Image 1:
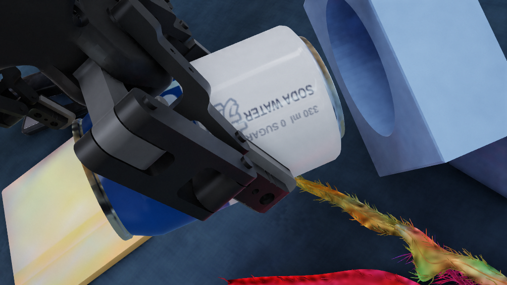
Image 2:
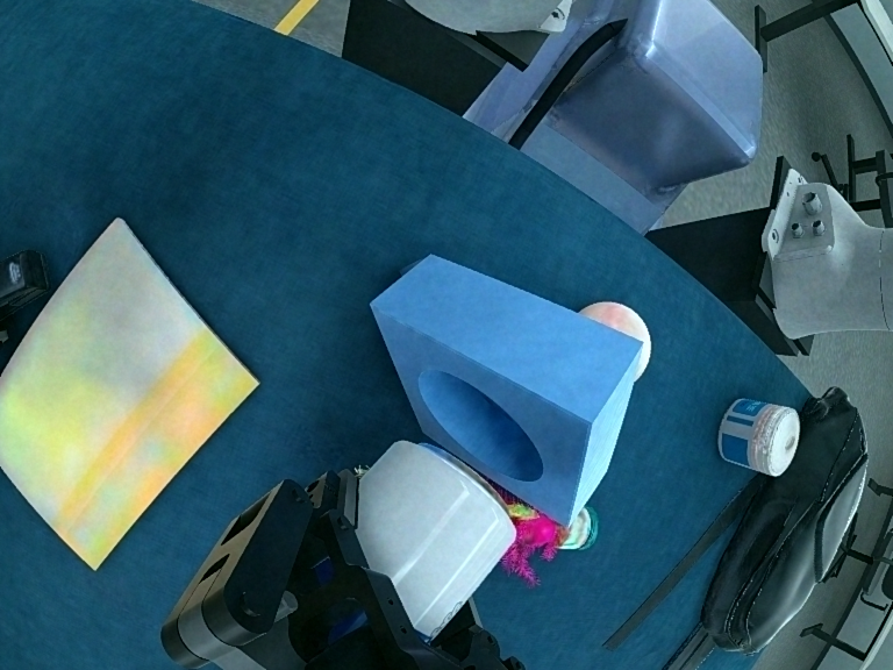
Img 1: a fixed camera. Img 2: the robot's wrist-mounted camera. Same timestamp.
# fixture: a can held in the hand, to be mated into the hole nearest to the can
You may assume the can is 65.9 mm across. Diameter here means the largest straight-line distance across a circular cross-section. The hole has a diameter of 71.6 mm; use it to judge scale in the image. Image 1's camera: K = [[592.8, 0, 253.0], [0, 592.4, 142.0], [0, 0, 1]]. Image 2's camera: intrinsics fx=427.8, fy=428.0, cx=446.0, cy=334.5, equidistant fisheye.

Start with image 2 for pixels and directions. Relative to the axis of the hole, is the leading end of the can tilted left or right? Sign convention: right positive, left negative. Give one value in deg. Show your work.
Leading end at [463, 480]
30 mm back along its center line: [418, 533]
If it were straight, that would be at [416, 532]
The difference has a component of 2.1 px right
At about 2.4 px/mm, that's 2.1 / 2.4 = 0.9 mm
Its back end leans asin(0.9 / 30) = 2° that way, so its leading end points left
So: -2
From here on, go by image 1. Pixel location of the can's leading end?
[320, 87]
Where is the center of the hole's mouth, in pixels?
[358, 67]
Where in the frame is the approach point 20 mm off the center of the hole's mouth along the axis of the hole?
[319, 83]
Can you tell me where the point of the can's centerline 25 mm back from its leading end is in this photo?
[271, 108]
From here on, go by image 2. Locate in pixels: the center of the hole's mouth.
[477, 429]
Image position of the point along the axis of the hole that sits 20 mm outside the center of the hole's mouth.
[448, 461]
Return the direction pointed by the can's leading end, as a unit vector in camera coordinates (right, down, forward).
[0.63, -0.64, 0.44]
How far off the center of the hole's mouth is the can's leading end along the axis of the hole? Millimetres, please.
22.5 mm
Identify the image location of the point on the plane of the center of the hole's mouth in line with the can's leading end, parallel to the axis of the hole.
[495, 443]
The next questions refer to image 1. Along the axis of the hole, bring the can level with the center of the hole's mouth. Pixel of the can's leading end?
[365, 68]
